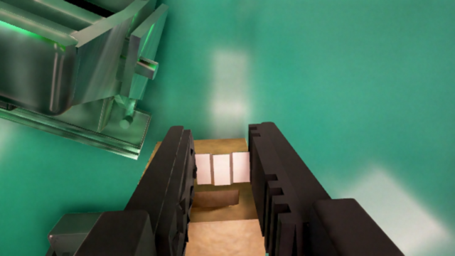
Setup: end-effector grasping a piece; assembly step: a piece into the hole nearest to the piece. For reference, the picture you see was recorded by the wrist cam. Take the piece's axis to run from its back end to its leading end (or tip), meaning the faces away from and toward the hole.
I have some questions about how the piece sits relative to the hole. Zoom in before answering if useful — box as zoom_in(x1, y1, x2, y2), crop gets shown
zoom_in(120, 46, 330, 256)
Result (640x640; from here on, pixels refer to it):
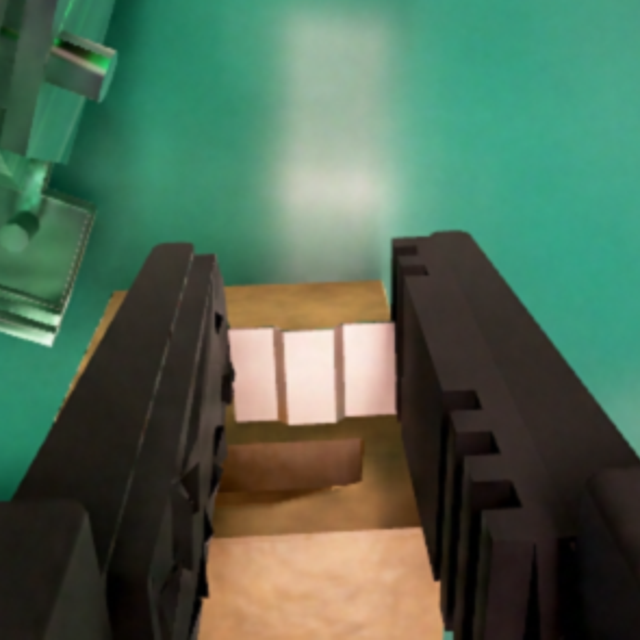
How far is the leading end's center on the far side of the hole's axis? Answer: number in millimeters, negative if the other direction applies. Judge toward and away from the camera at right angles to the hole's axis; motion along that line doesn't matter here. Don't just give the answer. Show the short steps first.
Leading end at (319, 414), hole at (250, 473)
Gap along the axis ≈ 4.3 mm
Pushed straight in, it lands at (320, 449)
Its miss has a component of 18.9 px further from the camera
Scale that way ≈ 6.77 px/mm
Offset = 18.9 / 6.77 = 2.8 mm
=> 2.8
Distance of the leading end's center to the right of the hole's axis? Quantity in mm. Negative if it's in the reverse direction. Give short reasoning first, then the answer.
Leading end at (319, 414), hole at (250, 473)
Gap along the axis ≈ 4.3 mm
Pushed straight in, it lands at (320, 449)
Its miss has a component of 71.3 px to the right
Scale that way ≈ 10.15 px/mm
Offset = 71.3 / 10.15 = 7.0 mm
=> 7.0
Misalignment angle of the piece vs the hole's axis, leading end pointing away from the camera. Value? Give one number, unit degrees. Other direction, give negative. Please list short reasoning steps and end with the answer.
If it were straight, the piece would be seen about 53° from end-on
It's seen about 55° from end-on
Its back end leans 55 - 53 = 2° further from the camera, so its leading end points nearer to the camera
=> -2
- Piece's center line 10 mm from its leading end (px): (316, 324)
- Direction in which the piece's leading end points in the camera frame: [0.03, 0.92, 0.38]
